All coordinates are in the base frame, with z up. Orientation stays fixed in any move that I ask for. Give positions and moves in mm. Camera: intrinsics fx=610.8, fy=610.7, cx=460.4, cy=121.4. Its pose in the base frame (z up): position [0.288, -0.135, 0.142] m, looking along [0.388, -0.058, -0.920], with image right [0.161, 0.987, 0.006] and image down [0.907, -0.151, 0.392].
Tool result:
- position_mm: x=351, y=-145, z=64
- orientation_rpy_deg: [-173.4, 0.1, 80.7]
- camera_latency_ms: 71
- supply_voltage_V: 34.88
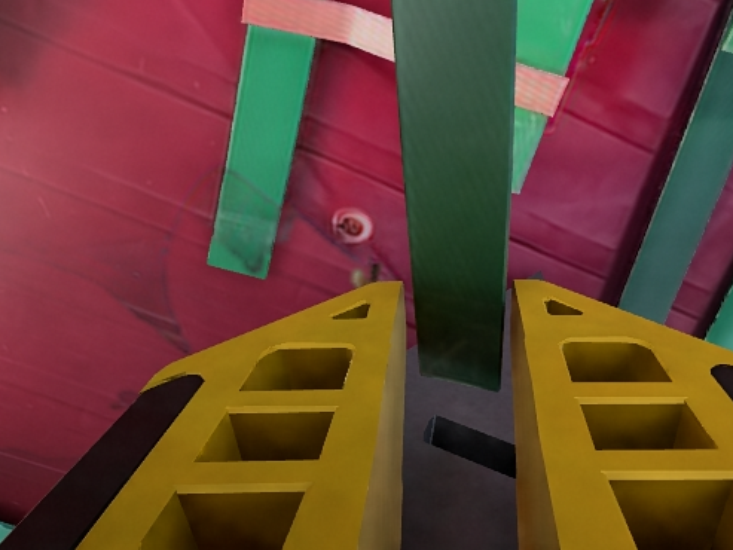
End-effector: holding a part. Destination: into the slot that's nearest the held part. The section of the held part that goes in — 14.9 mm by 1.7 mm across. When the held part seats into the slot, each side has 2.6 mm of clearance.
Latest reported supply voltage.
34.88 V
